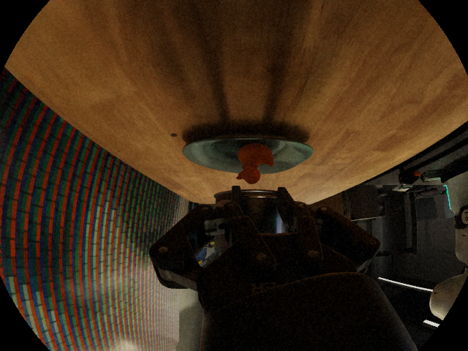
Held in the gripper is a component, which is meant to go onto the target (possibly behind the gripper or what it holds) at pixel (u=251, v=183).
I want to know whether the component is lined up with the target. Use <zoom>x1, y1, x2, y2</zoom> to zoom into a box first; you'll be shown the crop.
<zoom>180, 150, 300, 270</zoom>
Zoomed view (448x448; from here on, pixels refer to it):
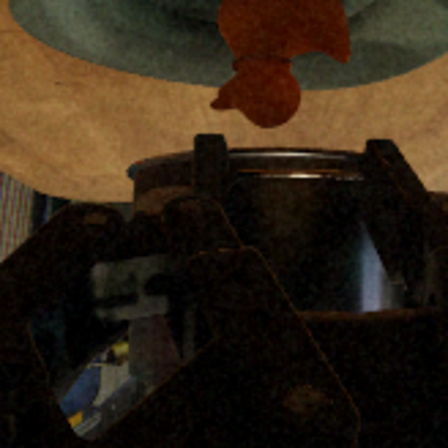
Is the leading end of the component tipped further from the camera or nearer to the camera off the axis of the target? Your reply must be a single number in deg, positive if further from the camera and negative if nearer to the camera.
-1
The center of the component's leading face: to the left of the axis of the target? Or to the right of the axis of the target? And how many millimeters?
0 mm
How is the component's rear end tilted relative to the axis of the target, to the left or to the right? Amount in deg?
0°
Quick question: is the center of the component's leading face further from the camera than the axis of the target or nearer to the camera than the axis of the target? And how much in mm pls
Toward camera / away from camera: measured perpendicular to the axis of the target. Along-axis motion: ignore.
Can't tell exactly from this view: somewhere between 10 mm nearer and 6 mm further. A closer look or another angle would help.
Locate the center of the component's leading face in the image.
[268, 174]
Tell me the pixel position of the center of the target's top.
[268, 124]
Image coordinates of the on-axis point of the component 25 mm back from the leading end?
[267, 248]
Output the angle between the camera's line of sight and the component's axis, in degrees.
80°
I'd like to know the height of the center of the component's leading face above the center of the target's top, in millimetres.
18 mm
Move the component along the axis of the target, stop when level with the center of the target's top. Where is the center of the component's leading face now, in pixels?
[268, 122]
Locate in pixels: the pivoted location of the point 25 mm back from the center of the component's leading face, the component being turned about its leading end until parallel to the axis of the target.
[267, 248]
